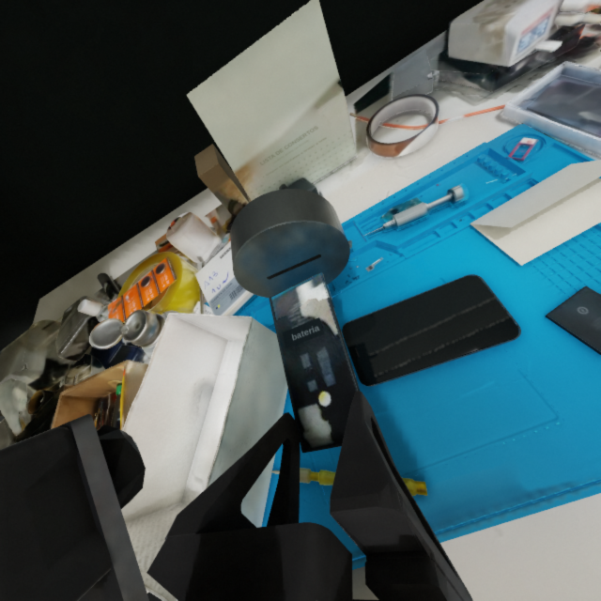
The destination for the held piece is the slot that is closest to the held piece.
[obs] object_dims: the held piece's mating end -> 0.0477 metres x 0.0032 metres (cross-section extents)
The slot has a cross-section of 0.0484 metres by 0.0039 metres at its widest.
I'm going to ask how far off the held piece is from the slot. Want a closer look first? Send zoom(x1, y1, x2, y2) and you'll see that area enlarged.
zoom(210, 200, 510, 500)
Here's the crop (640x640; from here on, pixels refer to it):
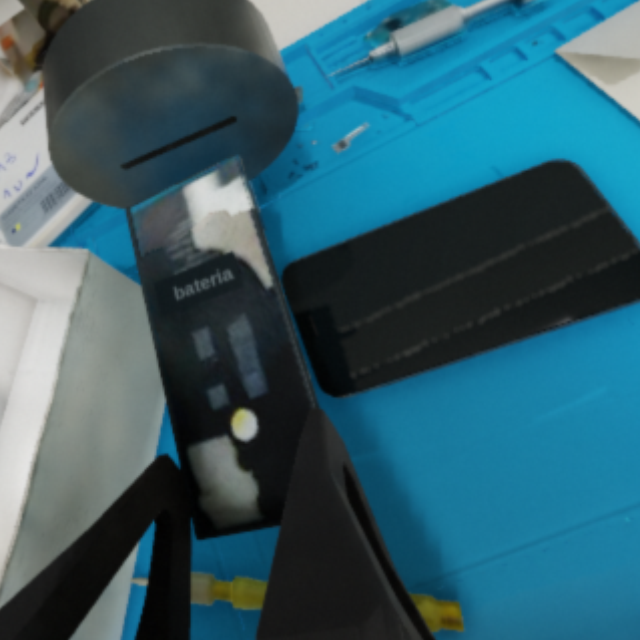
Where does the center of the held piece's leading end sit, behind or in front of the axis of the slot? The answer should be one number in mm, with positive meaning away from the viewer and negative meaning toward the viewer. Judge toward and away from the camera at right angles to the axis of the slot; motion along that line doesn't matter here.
-4.4
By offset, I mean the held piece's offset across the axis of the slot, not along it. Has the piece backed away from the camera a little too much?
No
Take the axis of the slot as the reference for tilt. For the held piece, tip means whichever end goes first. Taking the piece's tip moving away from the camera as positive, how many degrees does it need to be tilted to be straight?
8°
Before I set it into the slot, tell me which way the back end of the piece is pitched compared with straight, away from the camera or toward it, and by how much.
Away from the camera by 8°
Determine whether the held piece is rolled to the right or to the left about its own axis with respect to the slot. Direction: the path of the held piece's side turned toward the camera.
left
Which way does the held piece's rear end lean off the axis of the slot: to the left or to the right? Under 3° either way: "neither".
neither
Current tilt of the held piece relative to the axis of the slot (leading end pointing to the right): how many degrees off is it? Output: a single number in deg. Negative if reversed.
-1
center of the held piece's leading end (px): [179, 182]
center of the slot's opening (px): [177, 143]
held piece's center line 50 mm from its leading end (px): [215, 320]
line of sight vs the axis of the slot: 52°
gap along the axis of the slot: 20.1 mm
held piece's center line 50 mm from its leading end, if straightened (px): [210, 315]
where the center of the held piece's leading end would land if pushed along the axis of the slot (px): [169, 138]
